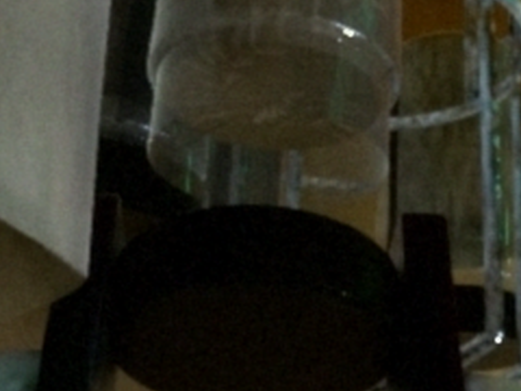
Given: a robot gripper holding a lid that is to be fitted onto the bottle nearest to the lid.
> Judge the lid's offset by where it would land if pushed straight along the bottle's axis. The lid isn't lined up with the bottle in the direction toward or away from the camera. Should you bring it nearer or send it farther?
Nearer
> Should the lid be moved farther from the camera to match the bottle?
No
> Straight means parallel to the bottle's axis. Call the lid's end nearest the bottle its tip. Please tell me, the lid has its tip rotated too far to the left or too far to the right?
Too far to the left.
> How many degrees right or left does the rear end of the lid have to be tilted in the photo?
2° left.
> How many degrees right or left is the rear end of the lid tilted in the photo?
2° right.
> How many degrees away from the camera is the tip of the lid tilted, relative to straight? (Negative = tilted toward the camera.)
13°
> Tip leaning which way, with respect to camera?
Away from the camera.
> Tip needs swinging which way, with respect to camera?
Toward the camera.
